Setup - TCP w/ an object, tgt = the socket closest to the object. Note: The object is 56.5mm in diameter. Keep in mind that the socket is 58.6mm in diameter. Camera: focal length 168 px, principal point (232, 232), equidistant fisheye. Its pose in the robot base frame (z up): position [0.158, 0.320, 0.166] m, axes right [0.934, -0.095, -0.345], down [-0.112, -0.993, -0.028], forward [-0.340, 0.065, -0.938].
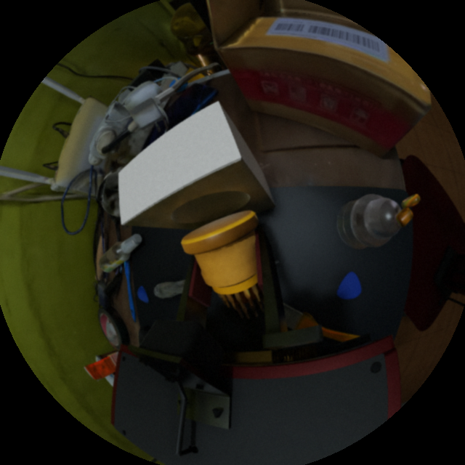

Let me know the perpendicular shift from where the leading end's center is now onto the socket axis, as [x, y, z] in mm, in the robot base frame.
[-1.3, -0.3, -0.1]
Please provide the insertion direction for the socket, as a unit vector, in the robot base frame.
[-0.19, 0.98, 0.00]
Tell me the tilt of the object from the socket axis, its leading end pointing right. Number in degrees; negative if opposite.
-6.9
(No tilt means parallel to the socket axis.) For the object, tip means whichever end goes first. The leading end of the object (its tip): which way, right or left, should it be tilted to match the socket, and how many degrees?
Right, 6.9°
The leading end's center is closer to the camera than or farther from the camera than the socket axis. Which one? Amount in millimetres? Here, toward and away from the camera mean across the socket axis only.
Hard to tell from this view: probably between 9.0 mm closer and 2.0 mm farther. I'd look again from closer, or from another side.
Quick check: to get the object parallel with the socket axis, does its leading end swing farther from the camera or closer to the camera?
Farther
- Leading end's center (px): (216, 223)
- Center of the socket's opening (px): (211, 209)
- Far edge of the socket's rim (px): (213, 218)
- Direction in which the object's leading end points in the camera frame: [-0.36, -0.91, -0.20]
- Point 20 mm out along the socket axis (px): (218, 236)
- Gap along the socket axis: 11.5 mm
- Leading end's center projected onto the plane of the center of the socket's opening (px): (212, 208)
